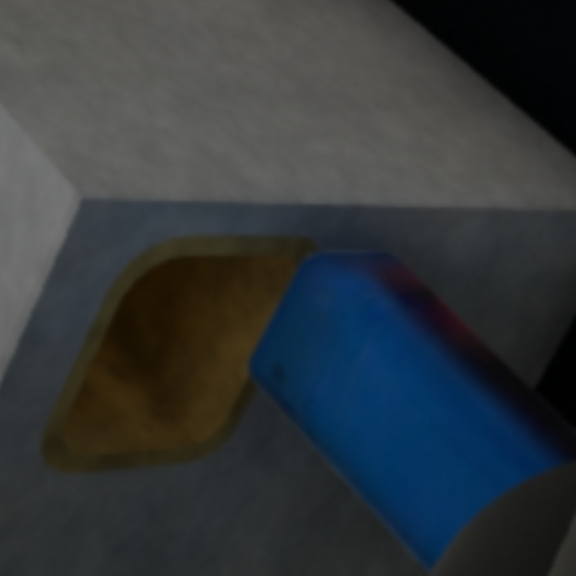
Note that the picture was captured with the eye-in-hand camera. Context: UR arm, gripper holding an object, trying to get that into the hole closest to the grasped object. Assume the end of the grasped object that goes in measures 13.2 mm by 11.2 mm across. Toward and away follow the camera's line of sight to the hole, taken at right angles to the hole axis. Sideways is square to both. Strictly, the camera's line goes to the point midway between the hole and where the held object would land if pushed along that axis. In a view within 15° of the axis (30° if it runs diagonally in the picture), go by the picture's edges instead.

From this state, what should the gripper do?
Move the object 1.02 cm to the left and 0.59 cm toward the viewer. Then slide it straight in.
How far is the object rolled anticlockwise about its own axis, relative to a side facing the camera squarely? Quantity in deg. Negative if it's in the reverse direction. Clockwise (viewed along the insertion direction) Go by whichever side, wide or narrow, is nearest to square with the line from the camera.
32.0
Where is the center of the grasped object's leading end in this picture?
(309, 304)
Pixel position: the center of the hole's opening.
(180, 355)
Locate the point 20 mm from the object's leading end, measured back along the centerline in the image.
(464, 463)
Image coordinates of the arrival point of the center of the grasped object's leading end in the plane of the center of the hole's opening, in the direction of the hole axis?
(304, 299)
